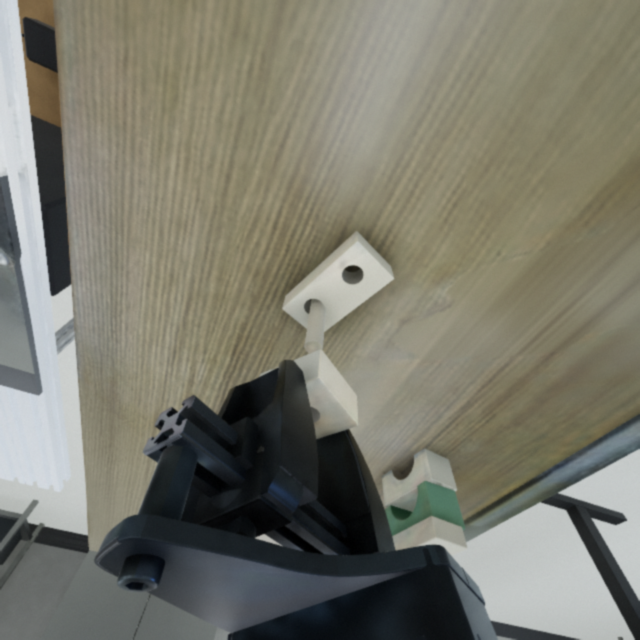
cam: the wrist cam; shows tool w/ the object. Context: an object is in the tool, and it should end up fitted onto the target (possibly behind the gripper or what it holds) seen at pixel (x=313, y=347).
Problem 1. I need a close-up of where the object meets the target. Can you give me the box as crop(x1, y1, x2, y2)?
crop(250, 290, 390, 430)
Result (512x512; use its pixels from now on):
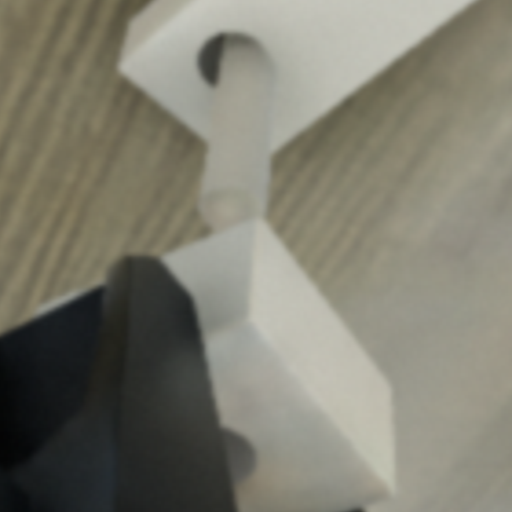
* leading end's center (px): (218, 346)
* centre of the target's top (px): (231, 211)
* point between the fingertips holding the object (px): (180, 433)
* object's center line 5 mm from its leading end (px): (214, 381)
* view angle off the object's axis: 48 degrees
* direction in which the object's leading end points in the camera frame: [0.06, -0.58, 0.81]
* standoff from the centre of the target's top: 29 mm
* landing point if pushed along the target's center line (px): (236, 184)
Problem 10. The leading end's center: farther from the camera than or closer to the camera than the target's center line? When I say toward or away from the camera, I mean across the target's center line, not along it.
closer
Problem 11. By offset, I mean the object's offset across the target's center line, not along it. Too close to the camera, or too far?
Too close.
